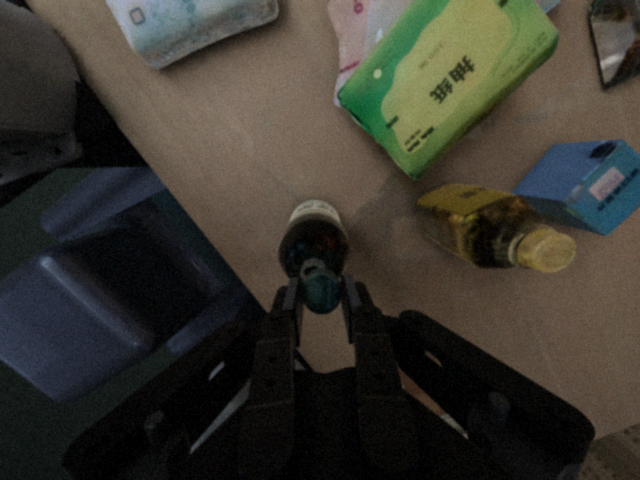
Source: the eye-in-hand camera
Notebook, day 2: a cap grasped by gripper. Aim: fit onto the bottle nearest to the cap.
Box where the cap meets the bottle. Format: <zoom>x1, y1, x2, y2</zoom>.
<zoom>270, 210, 370, 310</zoom>
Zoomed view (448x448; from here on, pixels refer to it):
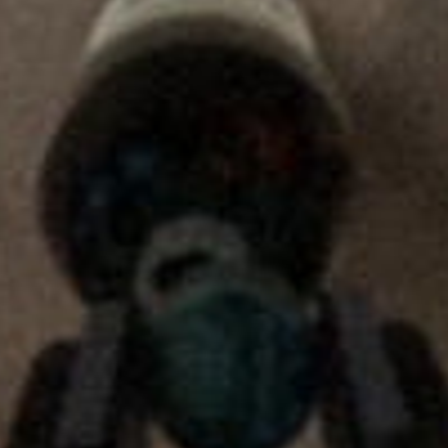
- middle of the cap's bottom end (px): (230, 343)
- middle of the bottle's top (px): (196, 297)
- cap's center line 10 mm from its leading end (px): (230, 365)
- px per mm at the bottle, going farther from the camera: 5.7
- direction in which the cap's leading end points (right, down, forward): [0.01, -0.10, 0.99]
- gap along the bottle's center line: 21.7 mm
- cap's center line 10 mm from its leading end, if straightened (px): (232, 379)
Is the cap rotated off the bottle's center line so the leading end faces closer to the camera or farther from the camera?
farther
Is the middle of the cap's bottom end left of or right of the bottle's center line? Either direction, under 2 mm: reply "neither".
right
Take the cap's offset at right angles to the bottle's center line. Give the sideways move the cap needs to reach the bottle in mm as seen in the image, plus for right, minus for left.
-5.1 mm
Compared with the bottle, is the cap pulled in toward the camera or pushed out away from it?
Pulled in
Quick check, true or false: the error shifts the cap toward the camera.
True
